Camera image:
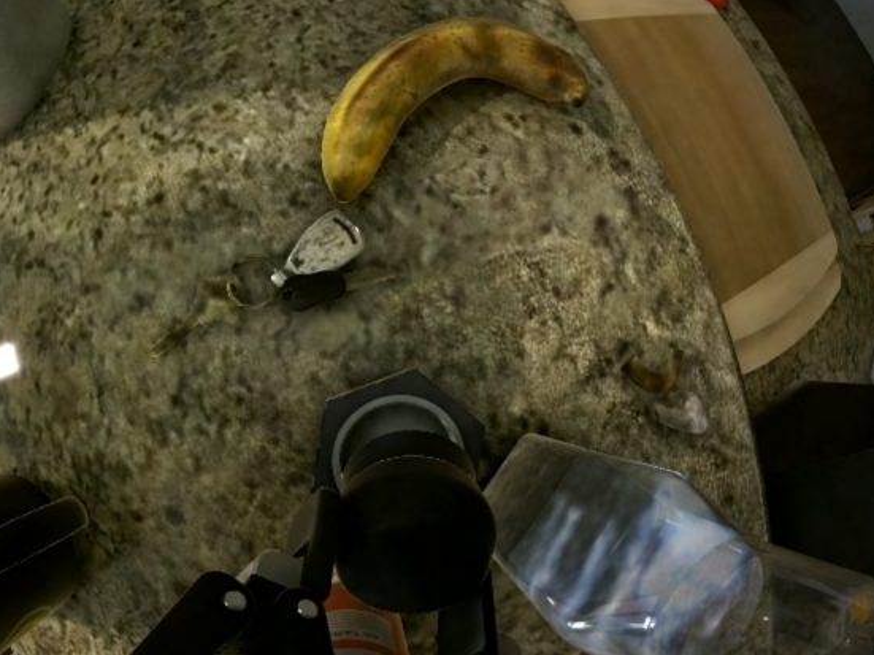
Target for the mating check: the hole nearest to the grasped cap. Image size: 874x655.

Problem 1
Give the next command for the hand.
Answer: Swing the grasped cap's tail end 5° right and 26° toward the top of the picture, pivoting on its leading end. Shift the grasped cap 0.001 m left and 0.004 m toward the top of the picture. Then guide it straight in.
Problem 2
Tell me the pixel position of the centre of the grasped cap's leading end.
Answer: [409, 484]
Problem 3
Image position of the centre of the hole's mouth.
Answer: [399, 461]
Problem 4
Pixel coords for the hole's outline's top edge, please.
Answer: [399, 401]
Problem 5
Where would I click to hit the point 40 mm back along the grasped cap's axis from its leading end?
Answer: [412, 569]
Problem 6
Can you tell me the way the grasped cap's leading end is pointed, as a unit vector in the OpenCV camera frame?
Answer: [0.03, -0.34, 0.94]
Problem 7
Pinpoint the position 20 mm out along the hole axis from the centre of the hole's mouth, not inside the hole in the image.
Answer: [405, 471]
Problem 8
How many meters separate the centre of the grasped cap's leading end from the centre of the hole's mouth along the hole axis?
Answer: Can't tell exactly when looking along the axis: probably 0.017 to 0.037 m. A look from the side would help.
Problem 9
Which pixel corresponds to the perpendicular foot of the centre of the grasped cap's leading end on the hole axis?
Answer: [407, 474]
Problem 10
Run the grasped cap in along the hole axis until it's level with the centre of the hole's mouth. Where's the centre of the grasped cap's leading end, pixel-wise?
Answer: [401, 470]
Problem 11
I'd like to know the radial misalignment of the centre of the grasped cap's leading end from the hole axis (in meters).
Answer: 0.004 m
